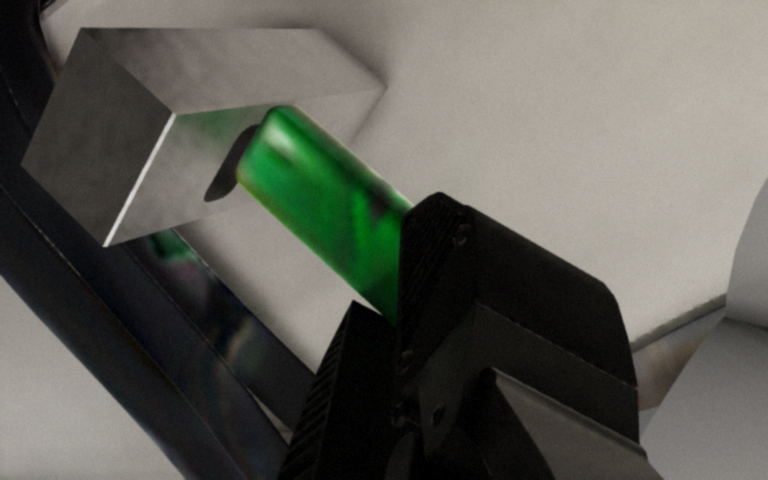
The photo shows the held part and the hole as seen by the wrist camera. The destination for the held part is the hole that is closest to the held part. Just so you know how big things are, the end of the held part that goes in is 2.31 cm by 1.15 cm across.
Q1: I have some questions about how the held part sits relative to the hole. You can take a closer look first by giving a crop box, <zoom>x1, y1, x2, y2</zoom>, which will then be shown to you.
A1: <zoom>150, 0, 500, 350</zoom>
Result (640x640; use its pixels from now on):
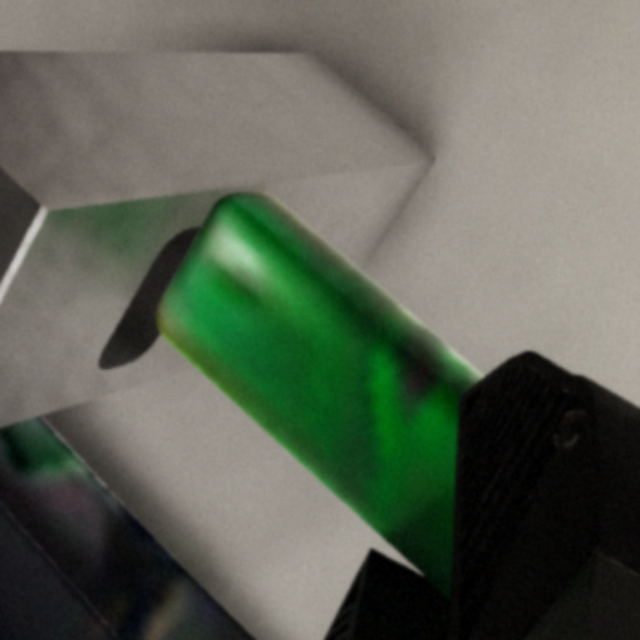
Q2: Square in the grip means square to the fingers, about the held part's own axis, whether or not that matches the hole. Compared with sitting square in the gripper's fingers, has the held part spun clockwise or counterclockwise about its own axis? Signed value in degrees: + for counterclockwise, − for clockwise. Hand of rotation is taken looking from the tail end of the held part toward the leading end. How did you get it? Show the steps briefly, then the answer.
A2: Across its leading end, its midline runs from [164, 314] to [236, 183]
Square in the fingers, that would run from [164, 314] to [236, 184]
So it's rolled about 1° clockwise
Final answer: -1
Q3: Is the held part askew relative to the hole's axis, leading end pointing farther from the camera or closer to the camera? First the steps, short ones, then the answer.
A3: Leading end at [199, 250]
30 mm back along its center line: [366, 402]
If it were straight, that would be at [368, 403]
The difference has a component of 2.4 px closer to the camera
At about 2.07 px/mm, that's 2.4 / 2.07 = 1.2 mm
Its tail end leans asin(1.2 / 30) = 2° that way, so its leading end points farther from the camera
Final answer: Farther
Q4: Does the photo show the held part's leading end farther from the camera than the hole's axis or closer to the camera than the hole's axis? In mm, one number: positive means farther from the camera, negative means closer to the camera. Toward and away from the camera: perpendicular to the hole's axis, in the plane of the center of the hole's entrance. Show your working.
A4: Leading end at [199, 250], hole at [157, 298]
Gap along the axis ≈ 1.7 mm
Pushed straight in, it lands at [190, 242]
Its miss has a component of 14.1 px closer to the camera
Scale that way ≈ 3.09 px/mm
Offset = 14.1 / 3.09 = 4.6 mm
Final answer: -4.6
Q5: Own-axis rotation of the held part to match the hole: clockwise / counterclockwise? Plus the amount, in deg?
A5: 1 degree clockwise
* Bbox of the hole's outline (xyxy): [99, 225, 216, 369]
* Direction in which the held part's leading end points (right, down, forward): [-0.72, -0.65, 0.25]
